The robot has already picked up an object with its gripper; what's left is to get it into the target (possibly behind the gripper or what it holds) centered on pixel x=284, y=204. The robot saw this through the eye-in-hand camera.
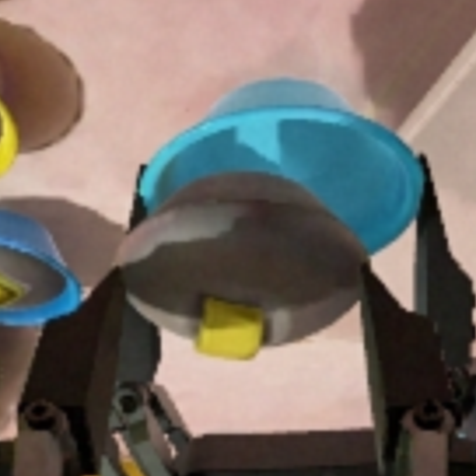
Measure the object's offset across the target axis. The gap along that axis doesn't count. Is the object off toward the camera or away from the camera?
toward the camera

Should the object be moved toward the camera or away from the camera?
away from the camera

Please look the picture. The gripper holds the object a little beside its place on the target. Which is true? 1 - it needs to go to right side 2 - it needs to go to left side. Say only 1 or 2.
1

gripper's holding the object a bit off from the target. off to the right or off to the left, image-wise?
to the left
